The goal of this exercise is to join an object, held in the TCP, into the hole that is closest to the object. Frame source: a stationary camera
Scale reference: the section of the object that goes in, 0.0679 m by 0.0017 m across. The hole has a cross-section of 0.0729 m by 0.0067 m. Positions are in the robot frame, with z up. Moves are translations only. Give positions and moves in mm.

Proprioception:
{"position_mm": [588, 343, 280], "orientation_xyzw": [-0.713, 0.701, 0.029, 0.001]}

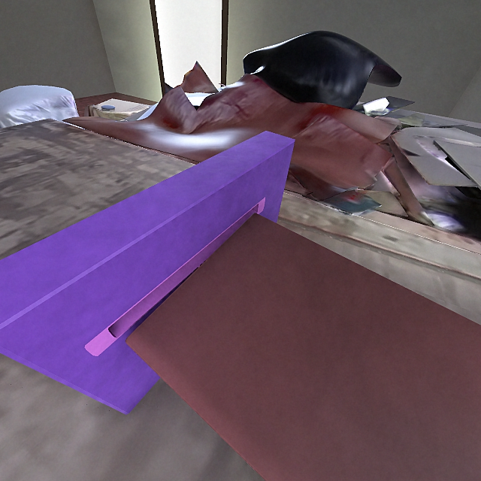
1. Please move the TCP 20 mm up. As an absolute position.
[588, 343, 300]
